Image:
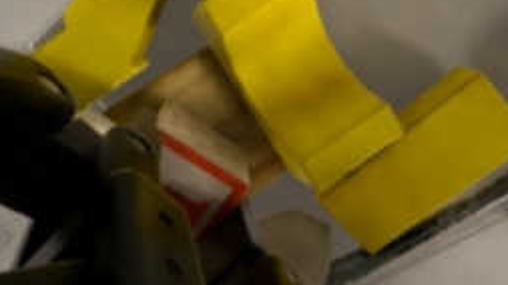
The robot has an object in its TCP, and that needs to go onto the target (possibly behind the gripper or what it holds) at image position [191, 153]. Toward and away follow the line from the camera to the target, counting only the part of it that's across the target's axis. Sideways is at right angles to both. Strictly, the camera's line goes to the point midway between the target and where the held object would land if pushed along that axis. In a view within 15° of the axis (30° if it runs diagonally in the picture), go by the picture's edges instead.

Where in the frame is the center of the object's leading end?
(181, 160)
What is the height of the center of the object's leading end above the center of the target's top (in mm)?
3.0 mm
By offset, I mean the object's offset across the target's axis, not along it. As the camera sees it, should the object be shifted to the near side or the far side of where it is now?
the near side
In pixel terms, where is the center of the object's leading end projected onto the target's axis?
(190, 156)
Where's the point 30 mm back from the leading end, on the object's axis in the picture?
(173, 197)
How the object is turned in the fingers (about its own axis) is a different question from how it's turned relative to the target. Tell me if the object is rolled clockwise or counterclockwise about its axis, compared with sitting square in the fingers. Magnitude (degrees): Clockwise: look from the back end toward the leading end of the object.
counterclockwise, 10°
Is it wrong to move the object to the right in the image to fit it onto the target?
No
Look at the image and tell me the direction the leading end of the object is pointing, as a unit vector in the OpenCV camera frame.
[0.05, -0.36, 0.93]
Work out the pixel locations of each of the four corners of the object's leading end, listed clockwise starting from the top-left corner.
(167, 98), (244, 149), (194, 215), (120, 170)
